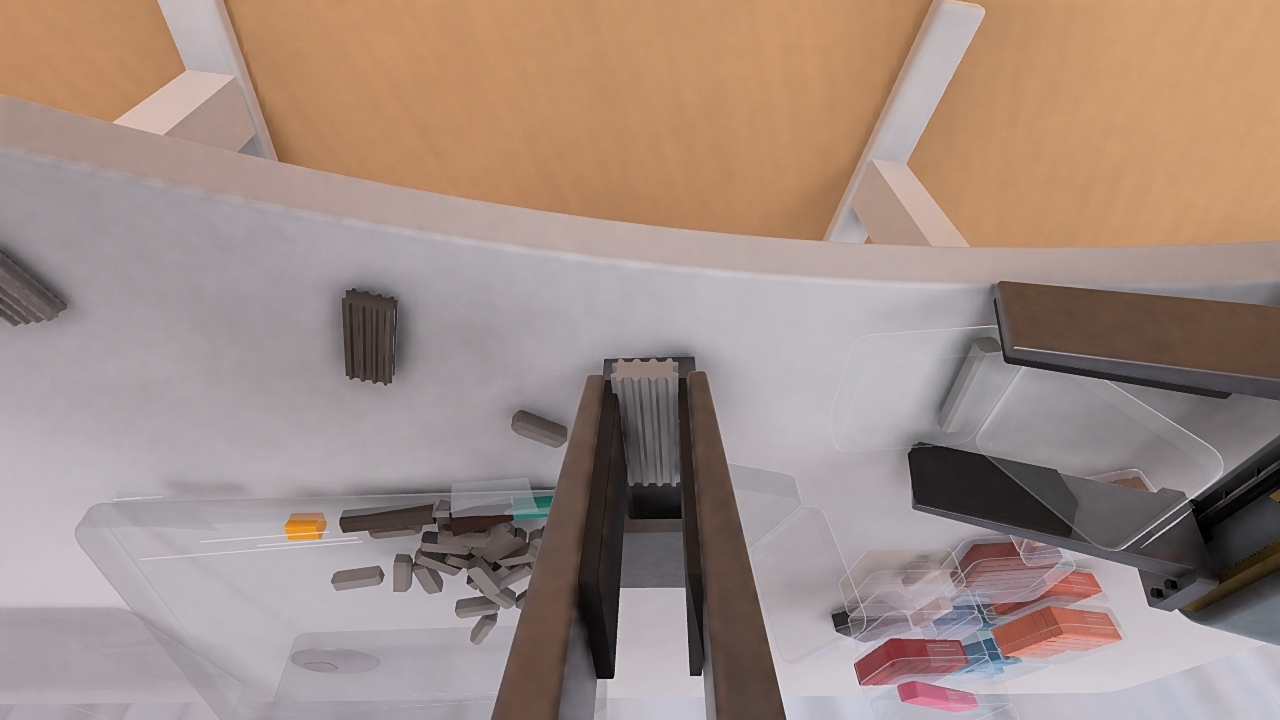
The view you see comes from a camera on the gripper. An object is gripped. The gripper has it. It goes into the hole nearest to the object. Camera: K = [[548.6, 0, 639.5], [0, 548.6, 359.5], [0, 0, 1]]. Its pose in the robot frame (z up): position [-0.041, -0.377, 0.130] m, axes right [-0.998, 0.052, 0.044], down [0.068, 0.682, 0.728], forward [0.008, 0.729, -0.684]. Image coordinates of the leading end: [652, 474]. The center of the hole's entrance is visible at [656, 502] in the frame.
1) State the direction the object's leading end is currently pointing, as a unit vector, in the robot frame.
[-0.01, 0.99, 0.11]
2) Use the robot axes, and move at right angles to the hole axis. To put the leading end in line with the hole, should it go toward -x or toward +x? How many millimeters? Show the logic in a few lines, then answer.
Move to the right ≈ 0.6 mm, along [-1.00, 0.00, 0.01]
Move further from the camera ≈ 0.0 mm, along [-0.01, 0.00, -1.00]
x: 0.6 × -1.0 + 0.0 × -0.01 = -0.6 mm
So: 0.6 mm -x
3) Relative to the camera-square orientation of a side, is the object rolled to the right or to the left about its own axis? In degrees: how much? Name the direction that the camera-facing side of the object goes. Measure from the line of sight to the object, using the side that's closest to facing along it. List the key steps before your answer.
Across its leading end, its midline runs from [625, 474] to [680, 475]
Square to the camera, that would run from [625, 477] to [680, 472]
So it's rolled about 6° to the left
So: 6 degrees left
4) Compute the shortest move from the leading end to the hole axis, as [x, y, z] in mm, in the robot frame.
[-0.6, 0.0, 0.0]
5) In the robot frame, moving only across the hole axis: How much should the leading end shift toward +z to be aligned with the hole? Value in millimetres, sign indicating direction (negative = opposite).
0.0
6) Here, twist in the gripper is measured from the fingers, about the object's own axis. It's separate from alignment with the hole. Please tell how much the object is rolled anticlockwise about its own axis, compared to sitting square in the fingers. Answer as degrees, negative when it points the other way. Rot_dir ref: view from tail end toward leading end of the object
-2
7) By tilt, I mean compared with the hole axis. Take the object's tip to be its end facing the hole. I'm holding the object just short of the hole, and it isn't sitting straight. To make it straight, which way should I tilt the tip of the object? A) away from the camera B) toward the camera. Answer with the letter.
A
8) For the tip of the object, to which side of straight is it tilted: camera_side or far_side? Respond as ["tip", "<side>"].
["tip", "camera_side"]
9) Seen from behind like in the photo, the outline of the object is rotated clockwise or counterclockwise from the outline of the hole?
clockwise
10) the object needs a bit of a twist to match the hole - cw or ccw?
ccw
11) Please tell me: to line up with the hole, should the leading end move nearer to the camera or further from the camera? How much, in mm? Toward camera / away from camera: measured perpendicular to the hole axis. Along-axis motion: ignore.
0.0 mm
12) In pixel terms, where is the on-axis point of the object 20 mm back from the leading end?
[648, 421]
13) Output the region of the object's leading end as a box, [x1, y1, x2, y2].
[624, 463, 680, 486]
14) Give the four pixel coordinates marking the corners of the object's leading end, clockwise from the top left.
[626, 463], [680, 464], [680, 486], [624, 485]
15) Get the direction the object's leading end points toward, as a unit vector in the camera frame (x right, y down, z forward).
[0.06, 0.76, 0.65]
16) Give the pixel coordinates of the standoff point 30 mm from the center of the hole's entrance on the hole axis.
[652, 438]
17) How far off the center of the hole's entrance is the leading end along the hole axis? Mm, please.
14.2 mm
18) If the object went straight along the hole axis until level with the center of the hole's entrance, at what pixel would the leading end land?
[654, 502]
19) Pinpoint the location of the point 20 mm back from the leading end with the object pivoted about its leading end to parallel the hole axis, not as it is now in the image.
[649, 428]
